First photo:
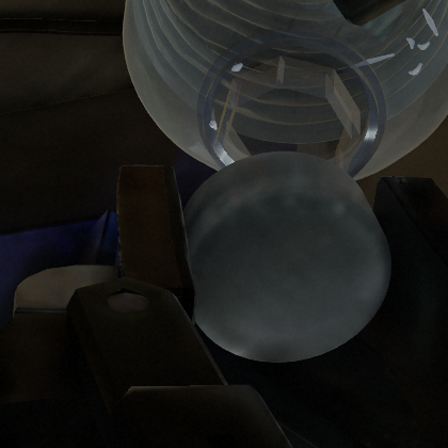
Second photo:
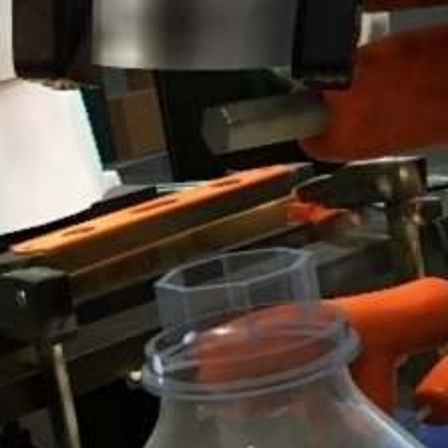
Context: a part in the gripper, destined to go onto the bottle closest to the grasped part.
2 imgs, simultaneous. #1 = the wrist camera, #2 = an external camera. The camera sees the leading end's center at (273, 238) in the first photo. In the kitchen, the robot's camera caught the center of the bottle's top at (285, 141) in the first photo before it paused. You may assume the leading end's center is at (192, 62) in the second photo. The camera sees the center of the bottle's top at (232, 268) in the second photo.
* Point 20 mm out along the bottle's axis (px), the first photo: (279, 211)
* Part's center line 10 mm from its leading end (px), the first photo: (285, 282)
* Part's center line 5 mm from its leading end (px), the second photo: (193, 22)
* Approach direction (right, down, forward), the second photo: [0.20, 0.95, 0.25]
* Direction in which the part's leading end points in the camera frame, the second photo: [0.00, 0.95, 0.30]
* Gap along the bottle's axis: 28 mm
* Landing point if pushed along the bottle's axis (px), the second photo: (229, 268)
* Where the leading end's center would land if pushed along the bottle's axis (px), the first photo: (283, 137)
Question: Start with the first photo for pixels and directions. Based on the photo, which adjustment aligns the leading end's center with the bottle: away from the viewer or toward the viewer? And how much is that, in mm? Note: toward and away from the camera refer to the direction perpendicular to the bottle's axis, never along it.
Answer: 1 mm away
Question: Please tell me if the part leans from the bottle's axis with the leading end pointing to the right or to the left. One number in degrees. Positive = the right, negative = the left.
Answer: -12
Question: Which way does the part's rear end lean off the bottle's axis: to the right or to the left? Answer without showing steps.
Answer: Right
